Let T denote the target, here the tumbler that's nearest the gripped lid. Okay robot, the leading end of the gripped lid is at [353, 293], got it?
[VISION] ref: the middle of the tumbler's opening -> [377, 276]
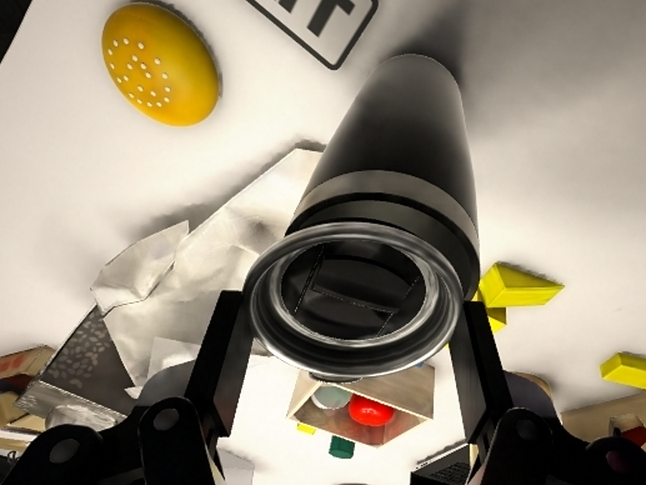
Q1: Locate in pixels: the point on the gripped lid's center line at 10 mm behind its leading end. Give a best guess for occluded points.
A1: [353, 315]
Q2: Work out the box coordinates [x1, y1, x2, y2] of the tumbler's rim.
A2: [288, 200, 471, 330]
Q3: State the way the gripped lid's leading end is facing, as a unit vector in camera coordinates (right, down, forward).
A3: [0.00, -0.71, 0.71]
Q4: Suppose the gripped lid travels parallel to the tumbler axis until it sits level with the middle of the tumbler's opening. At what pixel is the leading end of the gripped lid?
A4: [358, 273]
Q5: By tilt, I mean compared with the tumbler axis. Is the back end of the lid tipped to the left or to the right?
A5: right
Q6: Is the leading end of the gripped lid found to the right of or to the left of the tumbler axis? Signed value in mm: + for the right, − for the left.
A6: -7.0
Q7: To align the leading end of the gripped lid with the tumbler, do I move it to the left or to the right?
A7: right
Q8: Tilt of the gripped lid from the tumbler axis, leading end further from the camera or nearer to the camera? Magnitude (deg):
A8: further, 5°
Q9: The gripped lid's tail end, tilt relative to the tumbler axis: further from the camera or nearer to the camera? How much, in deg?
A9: nearer, 5°
